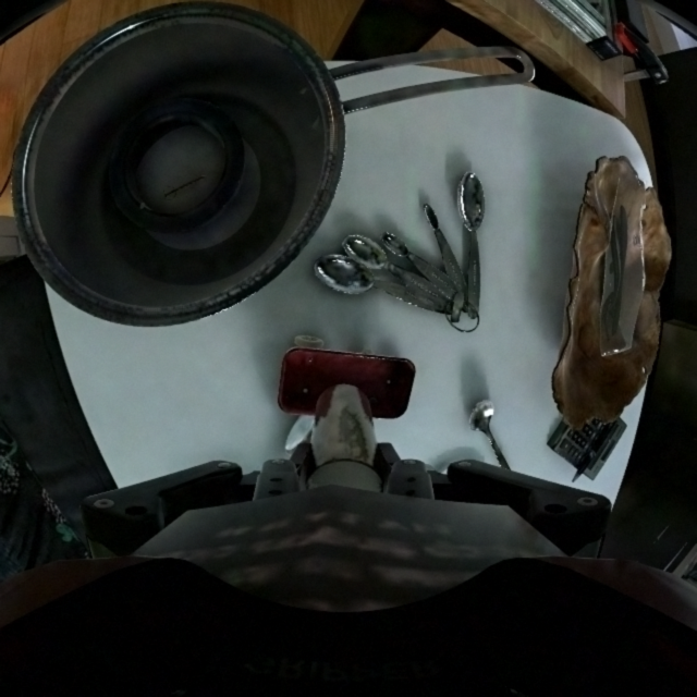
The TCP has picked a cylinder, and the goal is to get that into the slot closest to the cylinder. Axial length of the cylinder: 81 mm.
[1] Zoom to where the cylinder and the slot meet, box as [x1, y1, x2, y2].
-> [170, 260, 490, 580]
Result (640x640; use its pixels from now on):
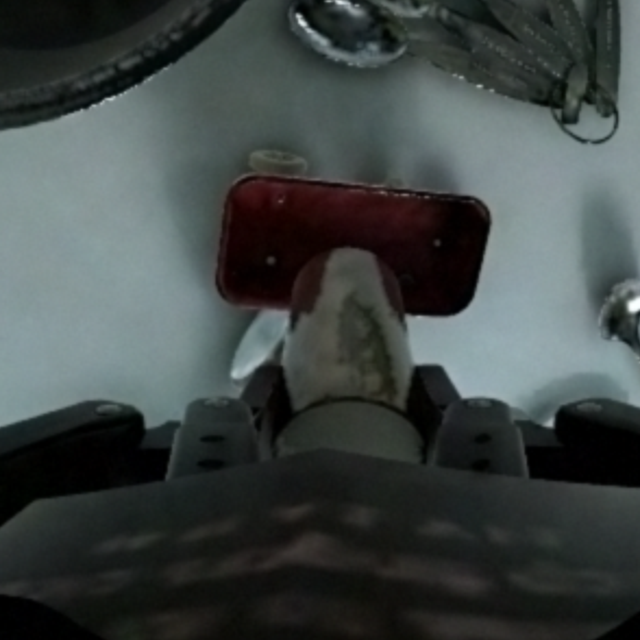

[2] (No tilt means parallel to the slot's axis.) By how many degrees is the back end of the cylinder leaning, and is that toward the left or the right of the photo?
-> 14°, toward the left.

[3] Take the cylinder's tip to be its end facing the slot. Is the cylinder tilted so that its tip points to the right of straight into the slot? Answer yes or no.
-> yes

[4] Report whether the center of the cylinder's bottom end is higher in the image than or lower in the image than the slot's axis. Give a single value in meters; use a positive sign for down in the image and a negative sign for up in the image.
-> 0.0000

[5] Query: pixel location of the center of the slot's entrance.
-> [359, 252]

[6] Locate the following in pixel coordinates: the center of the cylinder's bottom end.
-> [346, 297]

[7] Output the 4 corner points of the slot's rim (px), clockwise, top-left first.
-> [233, 178], [491, 204], [466, 313], [218, 302]

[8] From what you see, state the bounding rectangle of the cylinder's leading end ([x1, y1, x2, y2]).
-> [292, 247, 399, 344]

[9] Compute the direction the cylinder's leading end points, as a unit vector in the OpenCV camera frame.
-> [-0.02, -0.26, 0.97]

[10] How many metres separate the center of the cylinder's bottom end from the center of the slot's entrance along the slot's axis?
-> 0.0342 m

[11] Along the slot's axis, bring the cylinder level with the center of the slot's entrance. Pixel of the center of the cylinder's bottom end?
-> [321, 256]

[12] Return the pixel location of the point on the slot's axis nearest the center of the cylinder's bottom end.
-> [389, 292]

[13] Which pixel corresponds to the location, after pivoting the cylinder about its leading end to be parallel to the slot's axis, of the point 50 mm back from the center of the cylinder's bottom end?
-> [398, 382]
